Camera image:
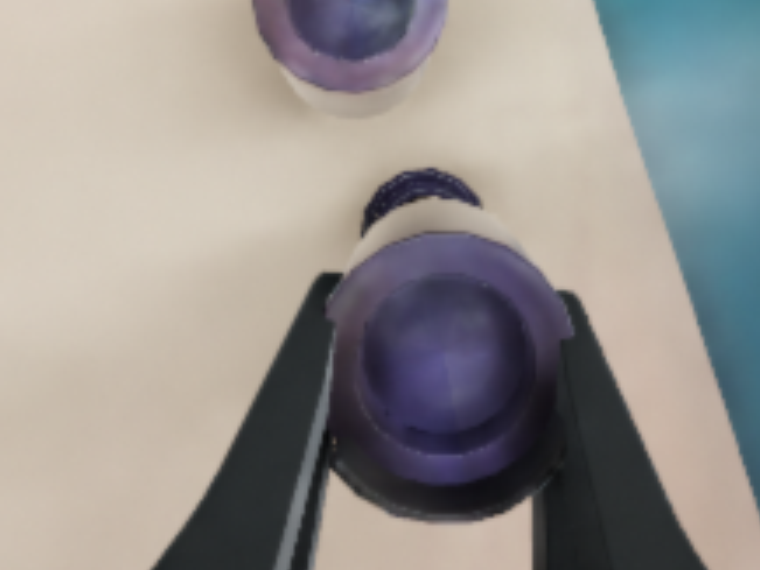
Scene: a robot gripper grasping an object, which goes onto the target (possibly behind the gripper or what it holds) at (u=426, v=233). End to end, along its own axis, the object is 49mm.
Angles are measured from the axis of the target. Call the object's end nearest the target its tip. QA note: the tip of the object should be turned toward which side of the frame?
Left
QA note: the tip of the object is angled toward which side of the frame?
Right
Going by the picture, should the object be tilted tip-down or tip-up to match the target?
tip-down
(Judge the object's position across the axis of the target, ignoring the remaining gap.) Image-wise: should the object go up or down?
Up
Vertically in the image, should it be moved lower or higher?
Higher
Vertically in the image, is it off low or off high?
Low
